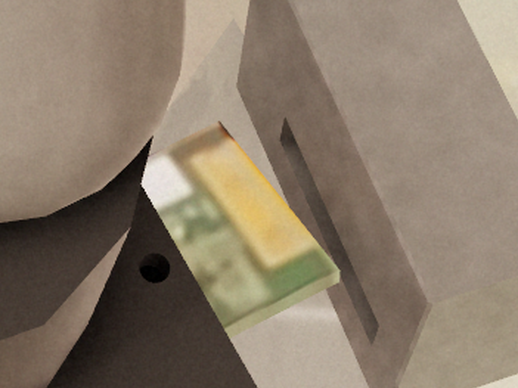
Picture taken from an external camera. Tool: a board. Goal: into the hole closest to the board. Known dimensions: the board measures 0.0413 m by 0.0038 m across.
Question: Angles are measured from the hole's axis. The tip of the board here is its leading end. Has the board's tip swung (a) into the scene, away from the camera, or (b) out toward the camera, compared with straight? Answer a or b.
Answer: a

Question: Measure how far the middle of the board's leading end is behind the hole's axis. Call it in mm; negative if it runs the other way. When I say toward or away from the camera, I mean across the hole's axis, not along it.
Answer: 4

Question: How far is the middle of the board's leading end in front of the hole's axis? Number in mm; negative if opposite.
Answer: -4

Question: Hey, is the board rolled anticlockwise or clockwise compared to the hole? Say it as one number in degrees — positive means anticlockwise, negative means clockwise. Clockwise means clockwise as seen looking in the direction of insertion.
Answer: 8

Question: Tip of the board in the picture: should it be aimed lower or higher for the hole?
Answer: lower

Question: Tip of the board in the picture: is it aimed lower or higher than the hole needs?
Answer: higher

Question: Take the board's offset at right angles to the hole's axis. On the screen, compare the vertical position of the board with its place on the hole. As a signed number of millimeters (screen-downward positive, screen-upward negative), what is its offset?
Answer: -8 mm

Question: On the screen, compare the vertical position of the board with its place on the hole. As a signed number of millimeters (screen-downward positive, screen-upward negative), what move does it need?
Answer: +8 mm

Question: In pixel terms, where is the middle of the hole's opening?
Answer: [327, 229]

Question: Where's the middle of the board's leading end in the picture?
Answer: [280, 198]

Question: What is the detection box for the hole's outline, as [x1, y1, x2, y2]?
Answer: [279, 115, 379, 346]

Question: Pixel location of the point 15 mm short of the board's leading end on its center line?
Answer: [212, 233]

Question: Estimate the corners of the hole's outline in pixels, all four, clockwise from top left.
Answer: [284, 115], [379, 326], [371, 346], [279, 140]

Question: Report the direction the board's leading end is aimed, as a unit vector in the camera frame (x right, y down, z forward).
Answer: [0.85, -0.45, 0.29]

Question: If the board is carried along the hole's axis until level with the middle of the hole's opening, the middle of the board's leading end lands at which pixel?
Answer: [309, 189]

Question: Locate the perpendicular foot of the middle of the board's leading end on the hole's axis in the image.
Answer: [298, 238]
